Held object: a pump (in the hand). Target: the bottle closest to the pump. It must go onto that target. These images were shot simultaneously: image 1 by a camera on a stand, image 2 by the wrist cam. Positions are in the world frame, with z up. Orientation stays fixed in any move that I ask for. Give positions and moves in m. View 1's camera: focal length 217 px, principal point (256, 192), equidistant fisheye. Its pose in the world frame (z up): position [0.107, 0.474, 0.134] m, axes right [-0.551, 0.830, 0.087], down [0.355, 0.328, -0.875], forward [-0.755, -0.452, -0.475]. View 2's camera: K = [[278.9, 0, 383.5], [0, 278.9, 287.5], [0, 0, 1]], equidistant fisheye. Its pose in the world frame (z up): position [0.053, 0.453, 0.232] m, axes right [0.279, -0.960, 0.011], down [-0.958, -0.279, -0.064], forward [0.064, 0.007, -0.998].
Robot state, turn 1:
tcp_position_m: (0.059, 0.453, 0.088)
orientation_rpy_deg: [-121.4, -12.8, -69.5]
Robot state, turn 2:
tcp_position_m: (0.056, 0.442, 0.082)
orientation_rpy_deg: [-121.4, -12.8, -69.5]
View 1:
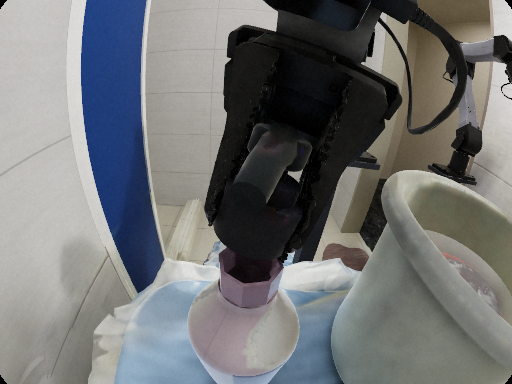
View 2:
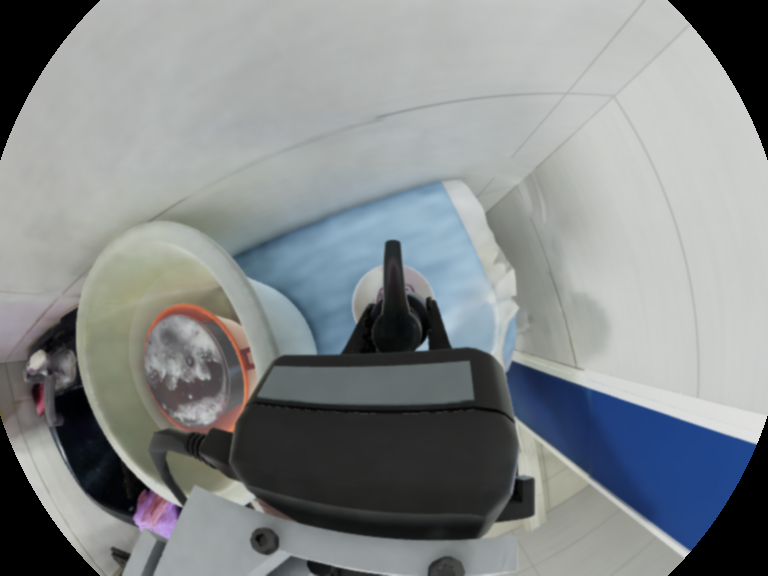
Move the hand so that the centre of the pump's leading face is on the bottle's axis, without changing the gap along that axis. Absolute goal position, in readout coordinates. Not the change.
(0.064, 0.448, 0.082)

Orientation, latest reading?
[-121.4, -12.8, -69.5]

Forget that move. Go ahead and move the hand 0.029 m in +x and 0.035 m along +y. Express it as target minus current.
(0.029, 0.035, 0.000)
